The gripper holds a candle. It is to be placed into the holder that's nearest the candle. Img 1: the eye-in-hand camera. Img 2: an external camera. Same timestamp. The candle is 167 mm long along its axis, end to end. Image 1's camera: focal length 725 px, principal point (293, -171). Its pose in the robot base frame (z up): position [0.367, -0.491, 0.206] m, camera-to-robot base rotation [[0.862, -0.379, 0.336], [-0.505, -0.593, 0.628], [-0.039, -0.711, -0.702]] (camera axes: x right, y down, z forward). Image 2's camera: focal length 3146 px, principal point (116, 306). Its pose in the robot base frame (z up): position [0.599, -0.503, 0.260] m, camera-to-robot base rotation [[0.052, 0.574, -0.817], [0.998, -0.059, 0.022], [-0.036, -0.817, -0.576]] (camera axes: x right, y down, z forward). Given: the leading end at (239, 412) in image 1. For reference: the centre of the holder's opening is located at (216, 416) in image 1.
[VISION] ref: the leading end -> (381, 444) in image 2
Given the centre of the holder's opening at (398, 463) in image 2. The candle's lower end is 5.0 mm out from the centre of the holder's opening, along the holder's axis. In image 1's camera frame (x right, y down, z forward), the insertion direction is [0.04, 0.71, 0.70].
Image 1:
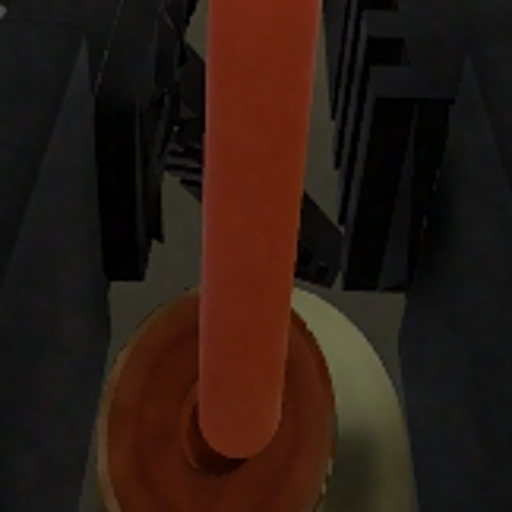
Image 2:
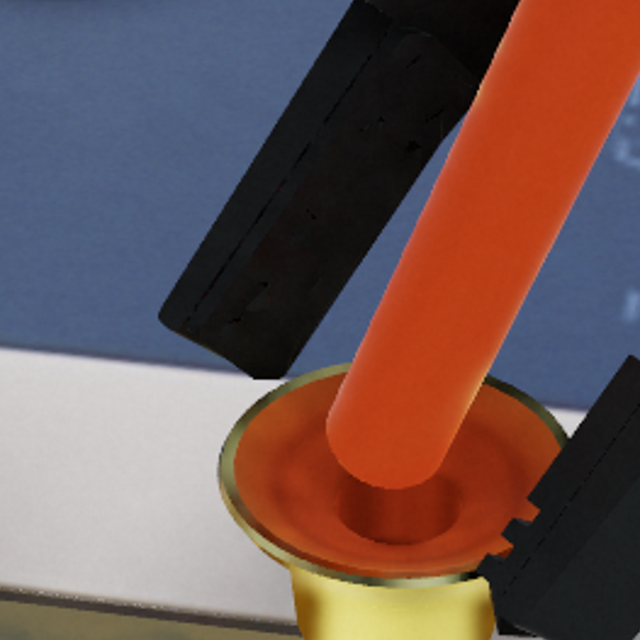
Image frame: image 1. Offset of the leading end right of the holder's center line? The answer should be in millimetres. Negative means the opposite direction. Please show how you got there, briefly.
Leading end at (239, 412), holder at (216, 416)
Gap along the axis ≈ 5.0 mm
Pushed straight in, it lands at (242, 417)
Its miss has a component of 26.3 px right
Scale that way ≈ 6.83 px/mm
Offset = 26.3 / 6.83 = 3.9 mm
Answer: 3.9
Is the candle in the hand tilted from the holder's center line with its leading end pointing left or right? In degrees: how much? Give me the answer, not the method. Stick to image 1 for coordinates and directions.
Left, 6 degrees
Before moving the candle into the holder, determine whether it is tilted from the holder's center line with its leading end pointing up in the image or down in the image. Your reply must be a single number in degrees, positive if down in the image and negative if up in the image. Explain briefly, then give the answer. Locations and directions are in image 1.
Leading end at (239, 412)
50 mm back along its center line: (255, 156)
If it were straight, that would be at (189, 334)
The difference has a component of 186.0 px up in the image
At about 10.77 px/mm, that's 186.0 / 10.77 = 17.3 mm
Its tail end leans asin(17.3 / 50) = 20° that way, so its leading end points down in the image
Answer: 20
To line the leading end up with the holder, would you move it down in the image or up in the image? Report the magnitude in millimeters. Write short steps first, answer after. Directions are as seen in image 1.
Leading end at (239, 412), holder at (216, 416)
Gap along the axis ≈ 5.0 mm
Pushed straight in, it lands at (242, 417)
Its miss has a component of 1.7 px down in the image
Scale that way ≈ 8.77 px/mm
Offset = 1.7 / 8.77 = 0.2 mm
Answer: Up, 0.2 mm
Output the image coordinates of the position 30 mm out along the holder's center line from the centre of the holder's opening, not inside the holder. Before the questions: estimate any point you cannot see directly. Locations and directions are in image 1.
(186, 379)
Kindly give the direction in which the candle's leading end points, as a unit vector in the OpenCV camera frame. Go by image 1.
[-0.07, 0.91, 0.41]
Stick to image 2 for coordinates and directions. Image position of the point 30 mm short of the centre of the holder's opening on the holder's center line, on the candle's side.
(403, 204)
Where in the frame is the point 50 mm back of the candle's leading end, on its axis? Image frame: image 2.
(555, 88)
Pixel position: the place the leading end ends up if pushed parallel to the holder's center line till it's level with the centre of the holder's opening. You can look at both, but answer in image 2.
(381, 485)
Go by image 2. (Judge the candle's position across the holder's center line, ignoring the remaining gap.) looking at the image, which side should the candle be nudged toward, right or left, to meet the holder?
right
